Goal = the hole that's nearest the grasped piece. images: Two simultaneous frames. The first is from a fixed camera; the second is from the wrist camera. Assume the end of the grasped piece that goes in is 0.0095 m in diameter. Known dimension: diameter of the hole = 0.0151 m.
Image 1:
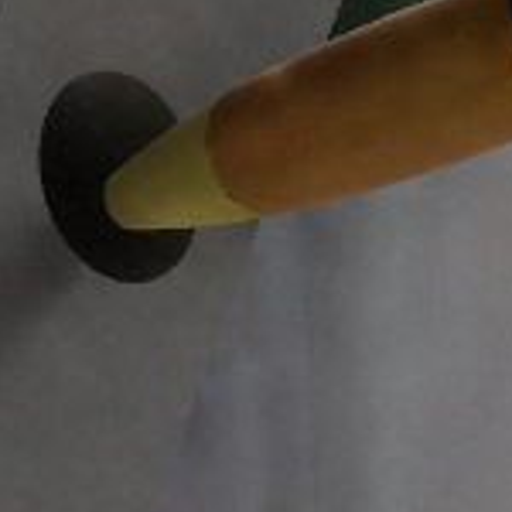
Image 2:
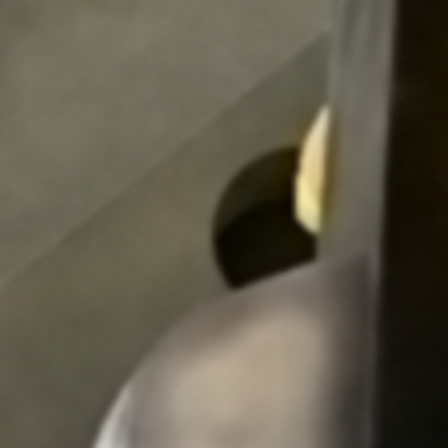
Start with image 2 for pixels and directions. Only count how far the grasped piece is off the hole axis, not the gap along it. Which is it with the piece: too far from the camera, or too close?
Too far from the camera, 2.0 mm.
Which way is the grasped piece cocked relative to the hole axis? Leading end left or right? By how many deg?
left, 7 deg
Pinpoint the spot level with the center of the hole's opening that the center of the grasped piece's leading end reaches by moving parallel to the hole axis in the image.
[320, 213]
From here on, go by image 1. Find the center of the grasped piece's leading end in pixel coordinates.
[127, 200]
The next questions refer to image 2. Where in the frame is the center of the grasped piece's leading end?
[321, 209]
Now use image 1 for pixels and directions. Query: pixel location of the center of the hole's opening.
[120, 176]
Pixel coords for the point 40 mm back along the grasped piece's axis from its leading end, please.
[490, 63]
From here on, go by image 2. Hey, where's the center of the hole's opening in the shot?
[303, 233]
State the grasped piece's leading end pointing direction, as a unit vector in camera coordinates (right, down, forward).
[-0.29, 0.36, 0.89]
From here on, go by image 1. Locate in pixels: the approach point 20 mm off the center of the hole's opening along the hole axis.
[321, 117]
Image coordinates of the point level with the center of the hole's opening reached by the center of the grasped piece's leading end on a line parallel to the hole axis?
[113, 204]
